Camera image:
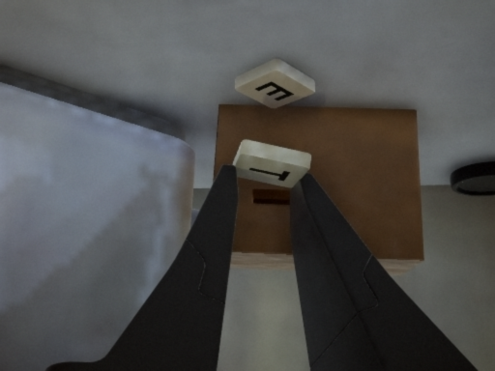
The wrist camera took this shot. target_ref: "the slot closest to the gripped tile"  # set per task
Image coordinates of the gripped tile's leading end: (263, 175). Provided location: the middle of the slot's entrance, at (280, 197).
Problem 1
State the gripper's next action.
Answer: Tilt the gripped tile's back end 12 deg left, pivoting on its leading end. Roll it 6 deg counterclockwise, as seen from its back end. Move the gripped tile 5.7 mm right and 1.0 mm away from the camera. Then guide it straight in.

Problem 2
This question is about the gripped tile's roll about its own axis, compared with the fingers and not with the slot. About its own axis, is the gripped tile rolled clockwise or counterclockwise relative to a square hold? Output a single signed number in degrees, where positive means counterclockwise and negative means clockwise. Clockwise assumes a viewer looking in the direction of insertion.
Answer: -7

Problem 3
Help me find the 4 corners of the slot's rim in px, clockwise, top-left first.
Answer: (252, 188), (310, 190), (309, 205), (251, 203)

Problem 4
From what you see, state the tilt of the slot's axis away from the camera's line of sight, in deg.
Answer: 17

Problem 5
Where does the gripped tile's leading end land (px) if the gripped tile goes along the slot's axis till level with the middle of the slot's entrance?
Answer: (264, 199)

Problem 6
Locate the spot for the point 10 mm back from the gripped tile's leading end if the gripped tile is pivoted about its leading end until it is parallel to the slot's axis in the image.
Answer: (262, 163)
